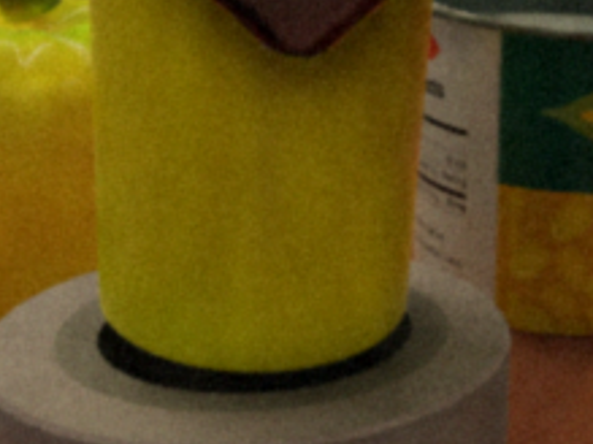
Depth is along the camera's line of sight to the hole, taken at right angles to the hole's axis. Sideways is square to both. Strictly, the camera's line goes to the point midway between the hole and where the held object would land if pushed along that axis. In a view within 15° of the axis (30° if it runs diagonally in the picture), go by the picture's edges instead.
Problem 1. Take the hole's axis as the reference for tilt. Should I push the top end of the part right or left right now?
Left

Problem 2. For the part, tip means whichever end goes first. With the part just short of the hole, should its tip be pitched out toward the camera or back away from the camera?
Out toward the camera

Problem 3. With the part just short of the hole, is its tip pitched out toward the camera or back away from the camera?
Back away from the camera

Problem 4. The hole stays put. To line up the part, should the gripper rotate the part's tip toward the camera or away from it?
Rotate the tip 8° toward the camera.
